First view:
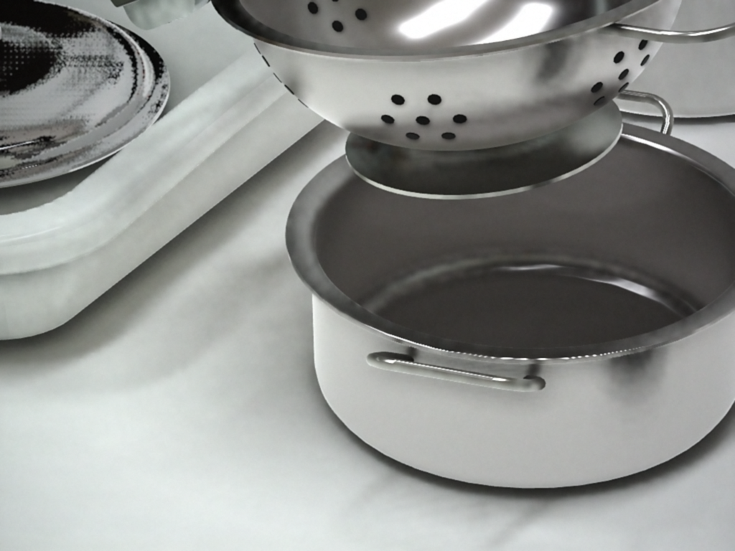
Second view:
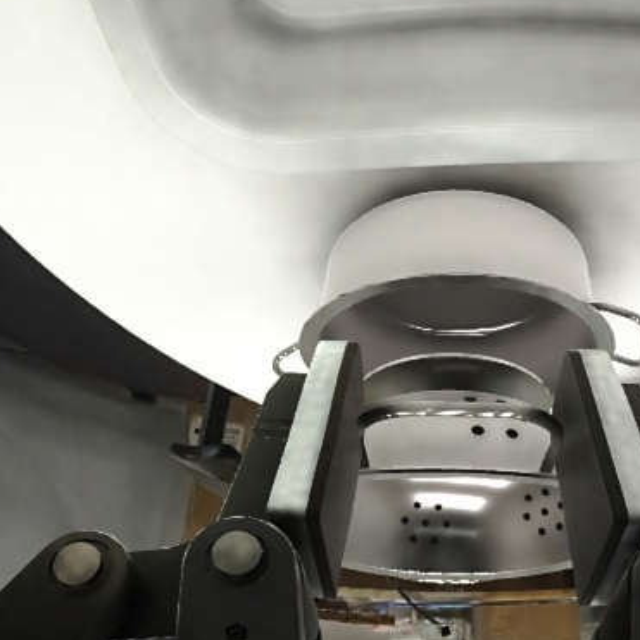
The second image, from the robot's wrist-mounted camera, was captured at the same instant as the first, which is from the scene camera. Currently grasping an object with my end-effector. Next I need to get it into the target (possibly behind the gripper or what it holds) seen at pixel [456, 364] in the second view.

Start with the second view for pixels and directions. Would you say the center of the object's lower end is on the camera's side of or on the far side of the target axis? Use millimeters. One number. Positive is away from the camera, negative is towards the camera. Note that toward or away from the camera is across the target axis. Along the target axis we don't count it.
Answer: -10
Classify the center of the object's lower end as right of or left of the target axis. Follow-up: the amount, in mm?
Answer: 1 mm left
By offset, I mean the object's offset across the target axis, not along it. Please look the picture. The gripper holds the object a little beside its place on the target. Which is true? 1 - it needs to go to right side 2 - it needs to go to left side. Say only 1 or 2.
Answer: 1
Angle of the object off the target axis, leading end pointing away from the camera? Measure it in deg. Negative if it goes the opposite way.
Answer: 7
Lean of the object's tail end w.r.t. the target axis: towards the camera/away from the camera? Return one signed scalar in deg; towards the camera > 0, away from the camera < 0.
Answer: 7
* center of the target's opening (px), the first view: (530, 227)
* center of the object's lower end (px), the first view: (483, 136)
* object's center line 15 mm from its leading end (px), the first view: (475, 69)
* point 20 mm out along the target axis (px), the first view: (531, 141)
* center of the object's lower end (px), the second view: (452, 407)
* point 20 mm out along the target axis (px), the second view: (456, 423)
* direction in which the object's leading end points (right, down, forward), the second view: [0.02, -0.74, 0.67]
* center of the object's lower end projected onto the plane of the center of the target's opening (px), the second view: (452, 350)
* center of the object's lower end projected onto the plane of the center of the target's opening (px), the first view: (483, 216)
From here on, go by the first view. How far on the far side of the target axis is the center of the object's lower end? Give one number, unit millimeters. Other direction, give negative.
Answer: 4
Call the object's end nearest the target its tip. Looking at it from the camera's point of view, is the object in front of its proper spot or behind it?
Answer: behind
